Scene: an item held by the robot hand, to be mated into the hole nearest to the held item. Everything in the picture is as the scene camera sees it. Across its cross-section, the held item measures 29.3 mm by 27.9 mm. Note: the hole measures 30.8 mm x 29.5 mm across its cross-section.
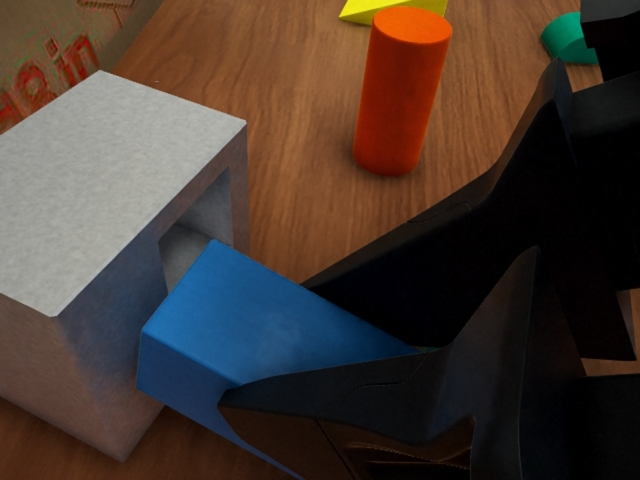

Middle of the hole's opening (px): x=201, y=244
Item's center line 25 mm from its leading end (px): x=267, y=365
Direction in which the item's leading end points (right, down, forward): [-0.88, -0.48, 0.03]
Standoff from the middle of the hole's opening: 0.005 m
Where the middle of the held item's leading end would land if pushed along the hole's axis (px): x=154, y=305
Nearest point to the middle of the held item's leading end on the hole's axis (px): x=218, y=251

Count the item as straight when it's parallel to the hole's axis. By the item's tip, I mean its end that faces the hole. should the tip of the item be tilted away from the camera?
yes

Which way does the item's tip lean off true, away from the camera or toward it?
Toward

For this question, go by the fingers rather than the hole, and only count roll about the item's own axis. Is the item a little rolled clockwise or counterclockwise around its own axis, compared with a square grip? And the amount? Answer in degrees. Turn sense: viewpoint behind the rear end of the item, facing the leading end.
Counterclockwise, 7.6°

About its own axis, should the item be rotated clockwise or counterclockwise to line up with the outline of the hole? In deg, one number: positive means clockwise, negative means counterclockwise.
-0.9

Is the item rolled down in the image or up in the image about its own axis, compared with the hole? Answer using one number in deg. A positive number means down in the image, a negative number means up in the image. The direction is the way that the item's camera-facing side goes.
-0.9

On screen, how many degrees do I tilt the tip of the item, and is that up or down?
5.1°, down

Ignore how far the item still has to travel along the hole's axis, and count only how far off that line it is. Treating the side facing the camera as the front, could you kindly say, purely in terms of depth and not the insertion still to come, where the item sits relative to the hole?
In front of it

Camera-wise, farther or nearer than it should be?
Nearer

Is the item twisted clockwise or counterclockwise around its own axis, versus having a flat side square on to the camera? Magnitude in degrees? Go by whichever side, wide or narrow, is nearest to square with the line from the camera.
Clockwise, 27.3°
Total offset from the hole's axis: 0.020 m
